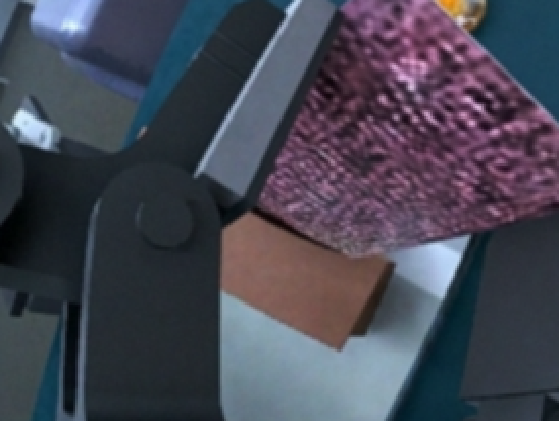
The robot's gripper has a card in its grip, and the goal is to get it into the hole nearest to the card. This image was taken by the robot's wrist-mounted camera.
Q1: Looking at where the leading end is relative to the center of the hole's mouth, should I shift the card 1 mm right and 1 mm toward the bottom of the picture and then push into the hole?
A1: No. That move goes the wrong way. Tilt the card's back end 24° left and 9° toward the bottom of the picture, pivoting on its leading end. Move the card 1 mm left and 1 mm toward the bottom of the picture. Then slide it straight in.
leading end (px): (276, 212)
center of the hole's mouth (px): (270, 216)
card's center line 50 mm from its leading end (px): (384, 164)
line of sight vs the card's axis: 28°
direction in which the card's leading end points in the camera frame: [-0.49, 0.25, 0.83]

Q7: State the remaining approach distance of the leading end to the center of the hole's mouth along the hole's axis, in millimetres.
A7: Can't tell exactly from nearly end-on: about 17 to 34 mm. A look from the side would help.
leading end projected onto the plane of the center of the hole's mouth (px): (274, 214)
